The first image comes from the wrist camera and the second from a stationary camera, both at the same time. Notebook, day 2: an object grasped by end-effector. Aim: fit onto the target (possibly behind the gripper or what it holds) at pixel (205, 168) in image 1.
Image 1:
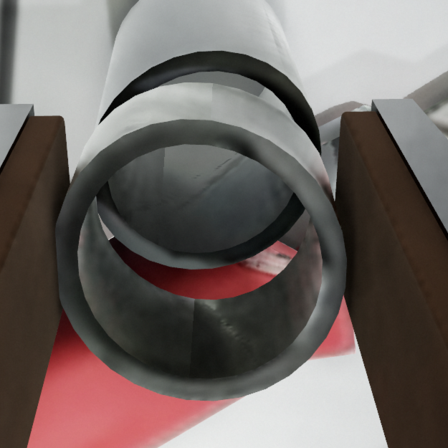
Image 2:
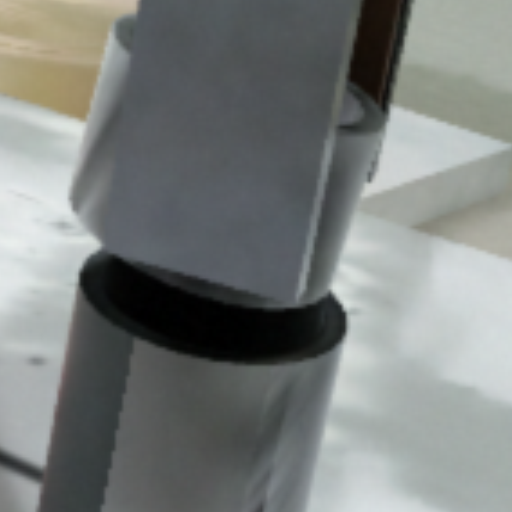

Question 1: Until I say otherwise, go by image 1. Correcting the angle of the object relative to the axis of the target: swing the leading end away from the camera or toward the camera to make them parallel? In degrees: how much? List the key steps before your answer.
Leading end at [202, 202]
10 mm back along its center line: [202, 233]
If it were straight, that would be at [208, 246]
The difference has a component of 13.3 px toward the camera
At about 9.52 px/mm, that's 13.3 / 9.52 = 1.4 mm
Its rear end leans asin(1.4 / 10) = 8° that way, so its leading end points away from the camera
Answer: 8° toward

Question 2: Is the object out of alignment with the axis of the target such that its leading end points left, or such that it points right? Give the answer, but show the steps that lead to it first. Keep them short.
Leading end at [202, 202]
10 mm back along its center line: [202, 233]
If it were straight, that would be at [208, 246]
The difference has a component of 4.3 px left
At about 10.66 px/mm, that's 4.3 / 10.66 = 0.4 mm
Its rear end leans asin(0.4 / 10) = 2° that way, so its leading end points right
Answer: Right

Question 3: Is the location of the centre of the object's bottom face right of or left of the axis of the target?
Left
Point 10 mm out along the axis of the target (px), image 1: [211, 207]
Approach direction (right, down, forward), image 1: [-0.04, -0.48, 0.87]
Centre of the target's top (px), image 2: [211, 293]
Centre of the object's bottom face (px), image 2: [201, 240]
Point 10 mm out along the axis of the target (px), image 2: [228, 194]
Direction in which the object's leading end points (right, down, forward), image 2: [-0.26, 0.93, 0.27]
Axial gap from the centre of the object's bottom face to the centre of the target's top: 4.6 mm
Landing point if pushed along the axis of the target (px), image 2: [193, 285]
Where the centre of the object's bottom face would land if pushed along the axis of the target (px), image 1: [200, 185]
